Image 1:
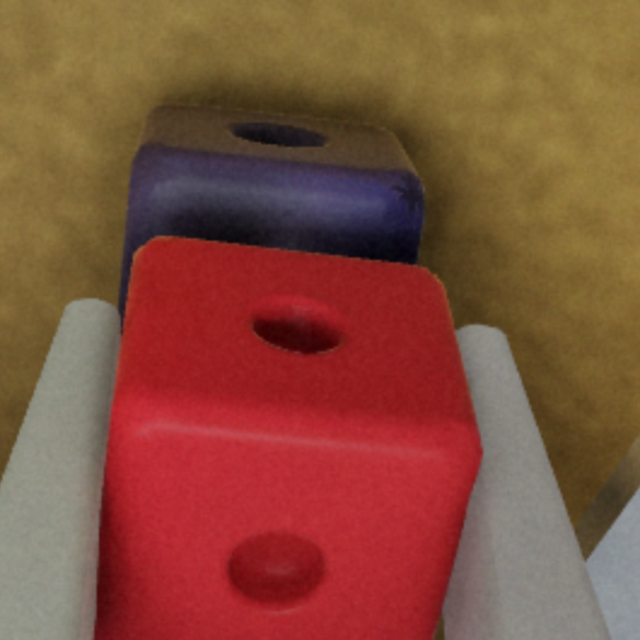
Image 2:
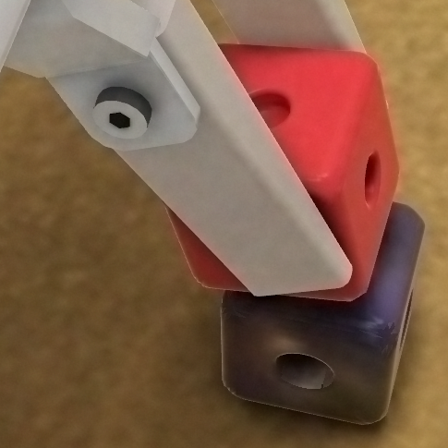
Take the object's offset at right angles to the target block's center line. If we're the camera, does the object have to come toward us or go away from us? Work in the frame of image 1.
toward us
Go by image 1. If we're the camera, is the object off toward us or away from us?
away from us
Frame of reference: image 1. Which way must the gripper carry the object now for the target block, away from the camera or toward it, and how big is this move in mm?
Toward the camera, 5.0 mm.
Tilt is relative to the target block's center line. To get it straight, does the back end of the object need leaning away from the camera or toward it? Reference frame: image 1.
Toward the camera
